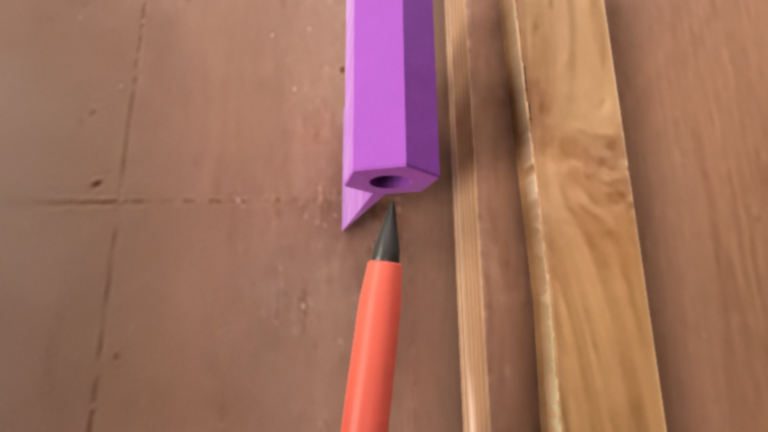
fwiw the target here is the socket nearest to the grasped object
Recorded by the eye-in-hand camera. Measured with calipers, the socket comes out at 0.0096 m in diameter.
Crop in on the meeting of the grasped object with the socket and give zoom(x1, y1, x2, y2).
zoom(270, 50, 540, 320)
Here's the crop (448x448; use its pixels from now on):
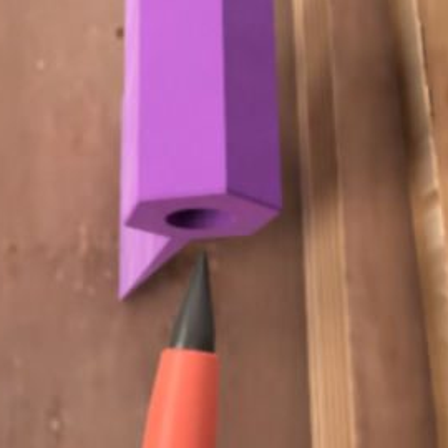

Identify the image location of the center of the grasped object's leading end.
(203, 250)

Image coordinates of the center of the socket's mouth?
(199, 219)

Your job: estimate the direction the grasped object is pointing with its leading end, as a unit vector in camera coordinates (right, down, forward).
[0.12, -0.97, 0.22]

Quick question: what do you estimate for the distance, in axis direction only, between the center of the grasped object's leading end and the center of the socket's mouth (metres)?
0.0050

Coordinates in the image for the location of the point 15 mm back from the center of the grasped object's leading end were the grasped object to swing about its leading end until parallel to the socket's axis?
(205, 364)

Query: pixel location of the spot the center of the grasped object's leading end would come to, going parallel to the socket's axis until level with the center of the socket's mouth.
(203, 213)

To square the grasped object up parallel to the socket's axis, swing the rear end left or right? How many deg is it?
7.5° right

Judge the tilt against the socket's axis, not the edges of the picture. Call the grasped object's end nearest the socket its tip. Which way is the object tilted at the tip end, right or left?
Right

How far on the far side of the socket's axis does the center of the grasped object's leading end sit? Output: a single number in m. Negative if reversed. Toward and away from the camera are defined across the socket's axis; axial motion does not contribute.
-0.0025

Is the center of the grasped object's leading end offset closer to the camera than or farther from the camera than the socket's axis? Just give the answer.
closer
